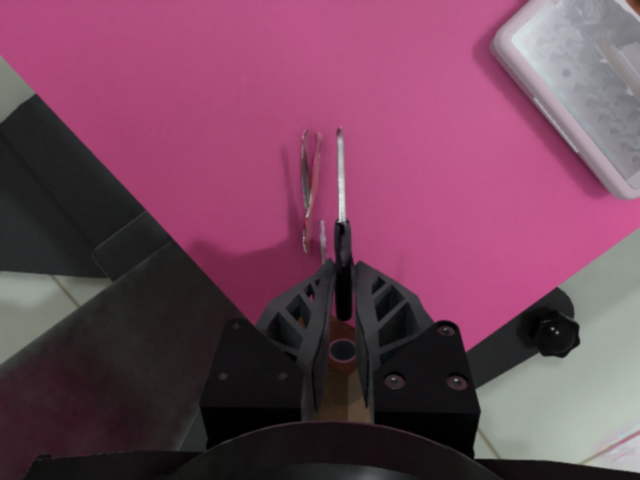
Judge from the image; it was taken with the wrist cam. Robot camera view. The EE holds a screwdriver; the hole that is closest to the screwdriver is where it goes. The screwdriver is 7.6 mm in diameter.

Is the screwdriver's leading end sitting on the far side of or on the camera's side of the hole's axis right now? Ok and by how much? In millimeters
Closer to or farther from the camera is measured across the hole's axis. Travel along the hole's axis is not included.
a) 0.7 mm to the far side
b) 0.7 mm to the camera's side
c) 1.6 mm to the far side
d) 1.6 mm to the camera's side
d
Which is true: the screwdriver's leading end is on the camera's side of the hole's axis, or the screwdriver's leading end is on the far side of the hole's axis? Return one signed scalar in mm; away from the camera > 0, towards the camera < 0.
-1.6
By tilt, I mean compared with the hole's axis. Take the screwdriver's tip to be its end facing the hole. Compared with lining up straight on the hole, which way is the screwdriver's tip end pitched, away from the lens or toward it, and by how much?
Toward the lens, 5°
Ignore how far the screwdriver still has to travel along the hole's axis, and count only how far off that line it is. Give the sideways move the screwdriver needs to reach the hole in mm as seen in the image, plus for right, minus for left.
-0.7 mm
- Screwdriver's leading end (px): (344, 316)
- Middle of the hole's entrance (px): (343, 350)
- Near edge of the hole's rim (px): (343, 360)
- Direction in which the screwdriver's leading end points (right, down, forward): [0.05, 0.85, 0.52]
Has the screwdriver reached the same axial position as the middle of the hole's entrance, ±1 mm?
No
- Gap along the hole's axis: 23.2 mm
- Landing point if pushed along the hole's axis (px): (344, 352)
